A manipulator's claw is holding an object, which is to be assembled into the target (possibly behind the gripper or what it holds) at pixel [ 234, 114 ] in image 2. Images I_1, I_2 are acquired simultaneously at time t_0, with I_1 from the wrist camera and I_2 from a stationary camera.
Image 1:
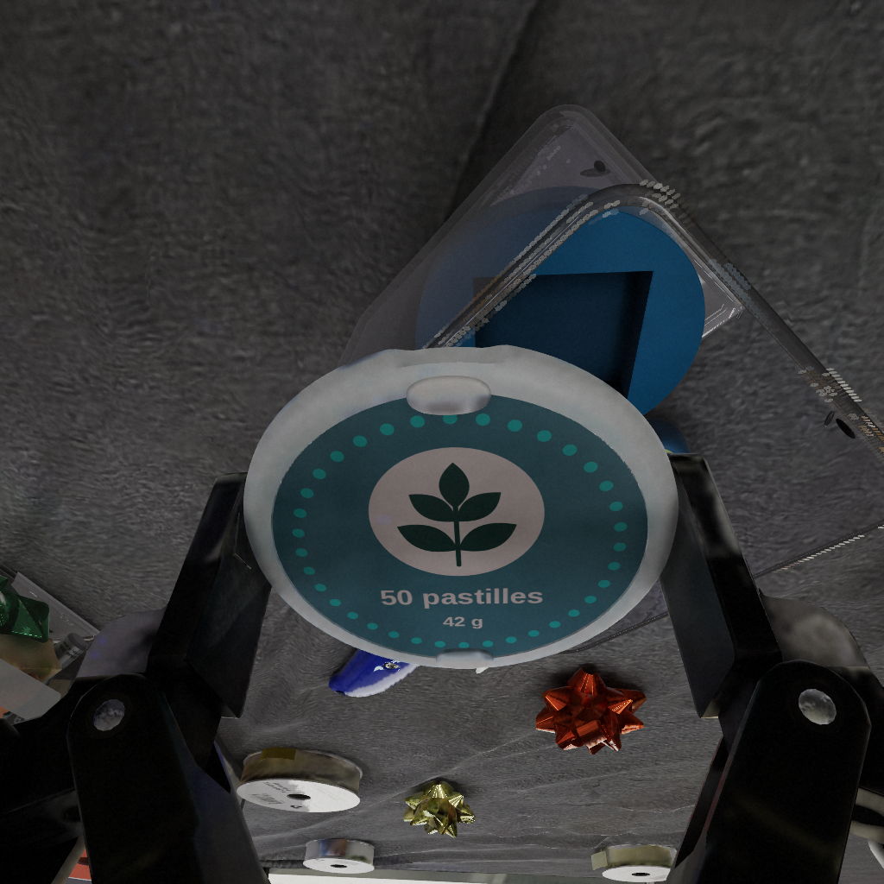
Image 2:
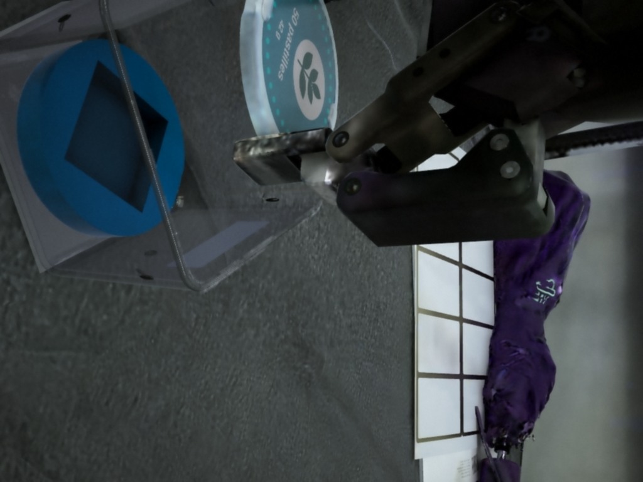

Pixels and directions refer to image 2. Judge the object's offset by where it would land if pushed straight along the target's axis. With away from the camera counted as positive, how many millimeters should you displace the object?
-24.2 mm

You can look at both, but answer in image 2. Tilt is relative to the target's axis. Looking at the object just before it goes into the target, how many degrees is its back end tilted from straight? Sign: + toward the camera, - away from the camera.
-5°

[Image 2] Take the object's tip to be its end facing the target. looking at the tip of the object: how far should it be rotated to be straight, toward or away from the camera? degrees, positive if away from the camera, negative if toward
+5°

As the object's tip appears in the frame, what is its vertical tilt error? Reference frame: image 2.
Tip tilted up

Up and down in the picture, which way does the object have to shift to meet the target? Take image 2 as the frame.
Down
